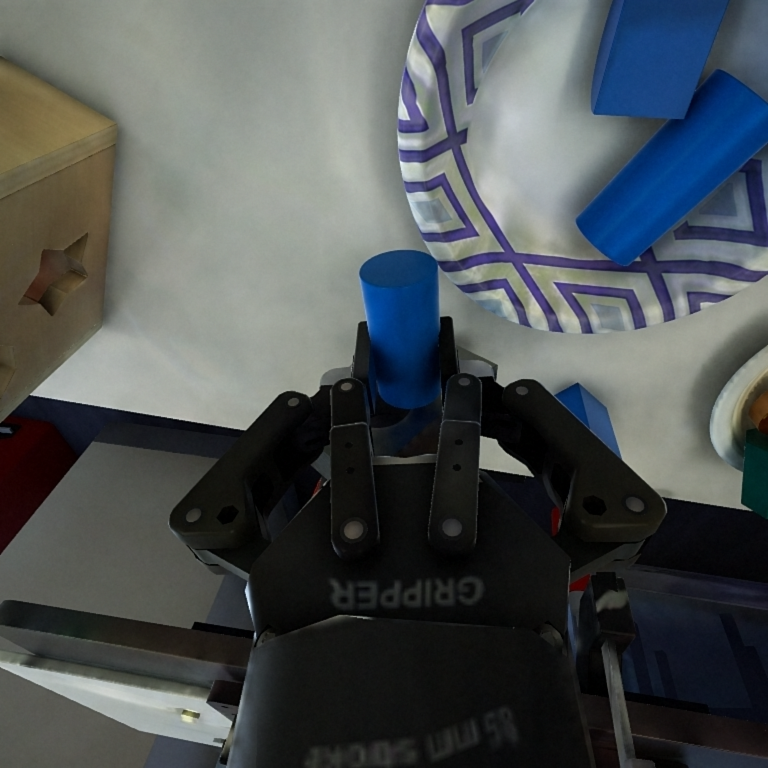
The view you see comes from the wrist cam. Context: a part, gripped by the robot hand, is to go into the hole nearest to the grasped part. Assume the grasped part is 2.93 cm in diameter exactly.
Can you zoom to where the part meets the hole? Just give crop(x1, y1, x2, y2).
crop(300, 220, 540, 460)
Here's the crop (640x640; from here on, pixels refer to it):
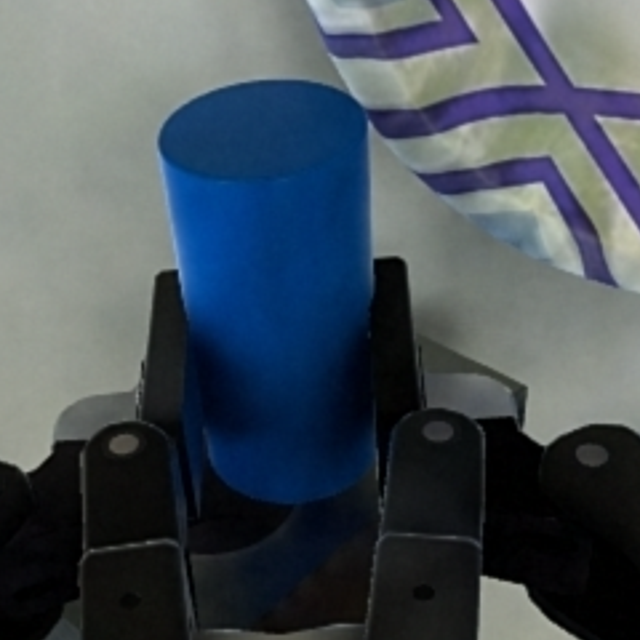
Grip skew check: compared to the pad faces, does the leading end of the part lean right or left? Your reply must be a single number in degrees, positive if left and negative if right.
-1
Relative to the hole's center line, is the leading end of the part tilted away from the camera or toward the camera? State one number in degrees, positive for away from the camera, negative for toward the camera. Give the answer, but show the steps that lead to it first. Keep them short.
Leading end at [293, 443]
50 mm back along its center line: [267, 189]
If it were straight, that would be at [274, 192]
The difference has a component of 3.6 px away from the camera
At about 3.72 px/mm, that's 3.6 / 3.72 = 1.0 mm
Its back end leans asin(1.0 / 50) = 1° that way, so its leading end points toward the camera
Answer: -1
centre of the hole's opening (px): [213, 490]
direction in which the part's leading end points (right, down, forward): [0.11, 0.74, 0.67]
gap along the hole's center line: 9.6 mm
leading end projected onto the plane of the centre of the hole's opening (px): [296, 482]
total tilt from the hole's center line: 1°
